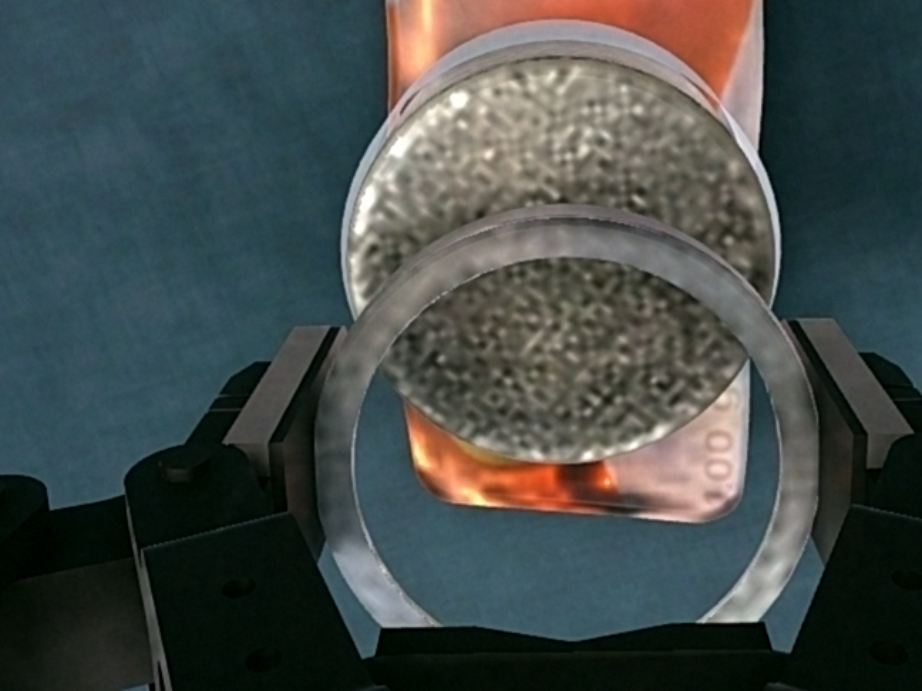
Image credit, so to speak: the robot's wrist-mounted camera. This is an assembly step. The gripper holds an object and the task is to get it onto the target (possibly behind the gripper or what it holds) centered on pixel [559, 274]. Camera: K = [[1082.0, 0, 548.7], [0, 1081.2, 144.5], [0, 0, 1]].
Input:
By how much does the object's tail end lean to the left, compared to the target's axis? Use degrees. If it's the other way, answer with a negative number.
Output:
0
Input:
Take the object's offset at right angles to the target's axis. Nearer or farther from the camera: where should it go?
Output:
nearer
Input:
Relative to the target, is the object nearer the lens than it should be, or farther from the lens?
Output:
Farther
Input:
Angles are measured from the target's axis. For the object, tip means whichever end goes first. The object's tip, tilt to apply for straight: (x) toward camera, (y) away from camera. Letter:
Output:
x
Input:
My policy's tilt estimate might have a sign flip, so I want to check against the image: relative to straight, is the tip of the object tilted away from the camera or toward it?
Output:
The tip is tilted away from the camera.
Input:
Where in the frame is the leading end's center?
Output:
[566, 442]
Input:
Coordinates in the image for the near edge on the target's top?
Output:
[556, 60]
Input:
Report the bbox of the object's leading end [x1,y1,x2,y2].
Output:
[324, 203, 807, 668]
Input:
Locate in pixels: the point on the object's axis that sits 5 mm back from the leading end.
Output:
[566, 457]
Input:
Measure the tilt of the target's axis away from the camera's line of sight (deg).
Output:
21 degrees
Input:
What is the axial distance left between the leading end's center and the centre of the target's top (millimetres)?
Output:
5.4 mm
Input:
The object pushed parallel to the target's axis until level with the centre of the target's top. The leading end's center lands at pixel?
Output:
[565, 421]
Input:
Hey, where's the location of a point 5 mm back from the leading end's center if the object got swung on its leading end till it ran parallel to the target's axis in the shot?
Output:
[566, 462]
